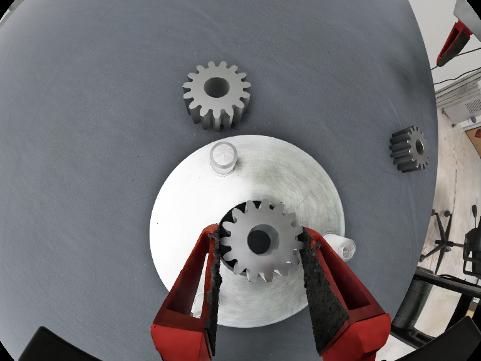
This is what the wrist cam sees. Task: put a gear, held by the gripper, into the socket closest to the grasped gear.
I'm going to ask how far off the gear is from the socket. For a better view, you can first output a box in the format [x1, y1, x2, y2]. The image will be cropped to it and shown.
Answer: [200, 140, 330, 270]
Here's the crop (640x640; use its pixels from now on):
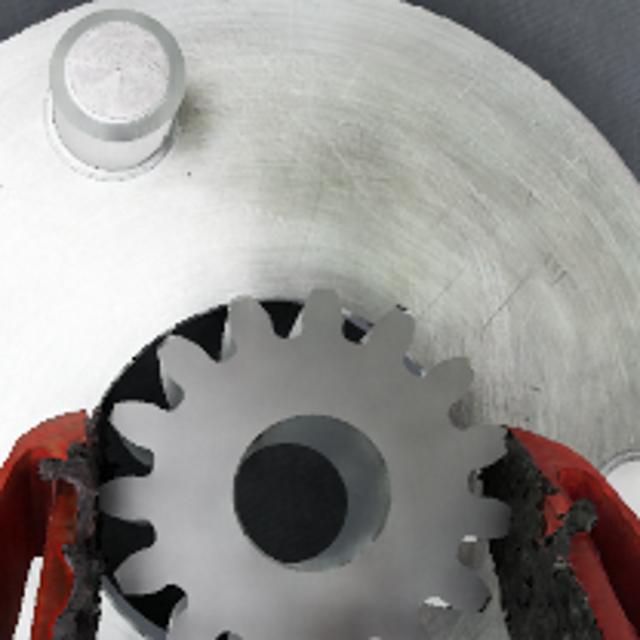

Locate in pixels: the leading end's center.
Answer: (286, 503)

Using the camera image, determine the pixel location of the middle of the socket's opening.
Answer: (274, 494)

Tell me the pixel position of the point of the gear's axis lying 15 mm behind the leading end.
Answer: (300, 497)

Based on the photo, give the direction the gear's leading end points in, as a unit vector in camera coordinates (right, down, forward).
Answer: [-0.02, 0.34, 0.94]

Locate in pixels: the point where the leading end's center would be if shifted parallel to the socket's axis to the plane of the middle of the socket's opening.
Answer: (274, 490)

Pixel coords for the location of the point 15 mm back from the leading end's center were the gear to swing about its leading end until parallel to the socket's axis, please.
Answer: (314, 533)

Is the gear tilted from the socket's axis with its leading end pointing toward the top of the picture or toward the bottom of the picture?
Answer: down

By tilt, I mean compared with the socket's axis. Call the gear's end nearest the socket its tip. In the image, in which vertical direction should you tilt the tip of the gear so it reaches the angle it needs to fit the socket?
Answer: Up

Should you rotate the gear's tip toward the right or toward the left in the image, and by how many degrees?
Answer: Toward the left, 5°

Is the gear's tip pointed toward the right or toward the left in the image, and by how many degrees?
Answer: Toward the right, 5°

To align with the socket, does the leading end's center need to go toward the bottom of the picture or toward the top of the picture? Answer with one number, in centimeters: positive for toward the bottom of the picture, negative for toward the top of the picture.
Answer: 0.0
